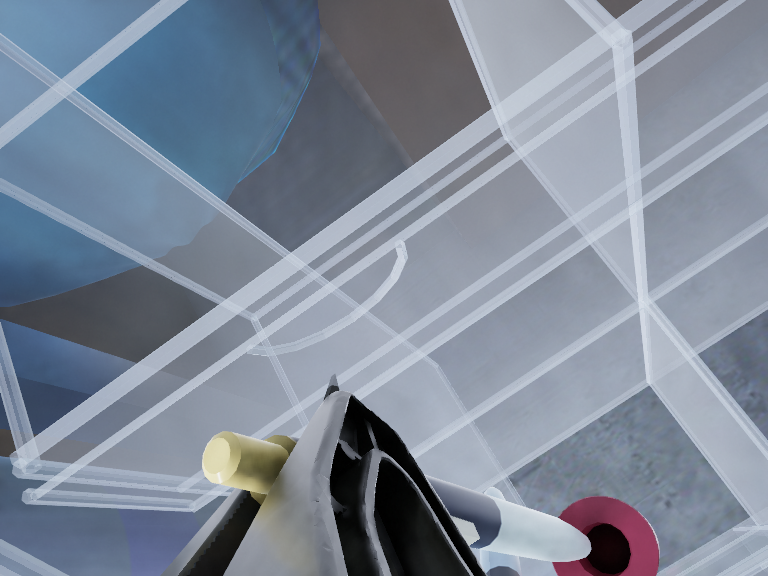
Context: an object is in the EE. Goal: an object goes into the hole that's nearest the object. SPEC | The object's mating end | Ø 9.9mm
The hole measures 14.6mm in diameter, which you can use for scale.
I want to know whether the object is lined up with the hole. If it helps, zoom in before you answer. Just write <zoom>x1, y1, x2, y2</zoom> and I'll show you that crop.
<zoom>520, 426, 670, 576</zoom>
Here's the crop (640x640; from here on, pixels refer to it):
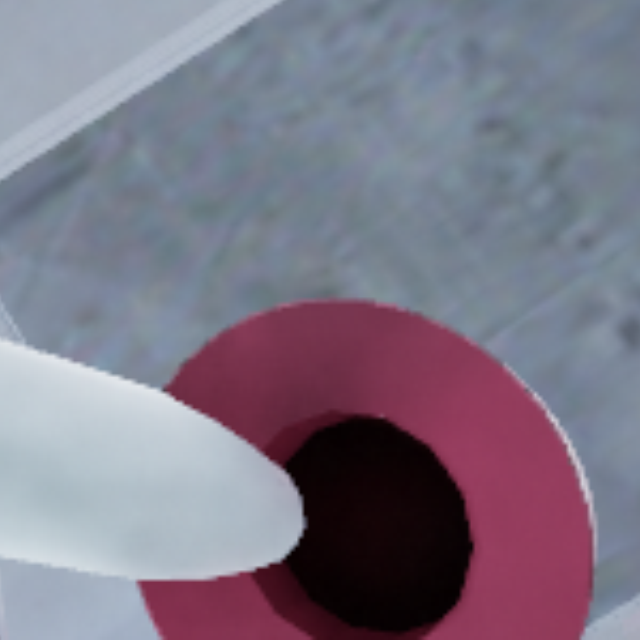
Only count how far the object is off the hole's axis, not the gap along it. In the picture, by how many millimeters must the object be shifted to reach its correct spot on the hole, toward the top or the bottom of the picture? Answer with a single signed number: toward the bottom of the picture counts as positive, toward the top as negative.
+0.6 mm
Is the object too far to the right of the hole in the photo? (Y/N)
N
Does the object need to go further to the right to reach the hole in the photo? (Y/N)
Y
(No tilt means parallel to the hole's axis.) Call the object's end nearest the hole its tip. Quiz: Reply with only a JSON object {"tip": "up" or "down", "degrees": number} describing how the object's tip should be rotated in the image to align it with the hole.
{"tip": "up", "degrees": 5}
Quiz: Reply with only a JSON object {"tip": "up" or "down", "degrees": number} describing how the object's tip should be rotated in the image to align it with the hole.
{"tip": "up", "degrees": 5}
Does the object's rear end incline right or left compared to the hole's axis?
Left
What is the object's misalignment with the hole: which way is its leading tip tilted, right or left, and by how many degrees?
Right, 11 degrees
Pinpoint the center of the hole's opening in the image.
(353, 530)
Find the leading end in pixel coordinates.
(284, 520)
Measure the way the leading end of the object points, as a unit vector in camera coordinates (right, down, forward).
[0.52, 0.36, 0.78]
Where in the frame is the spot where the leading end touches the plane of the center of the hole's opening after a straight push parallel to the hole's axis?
(285, 519)
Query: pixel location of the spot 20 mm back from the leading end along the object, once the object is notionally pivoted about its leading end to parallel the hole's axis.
(252, 525)
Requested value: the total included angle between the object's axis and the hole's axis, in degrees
12
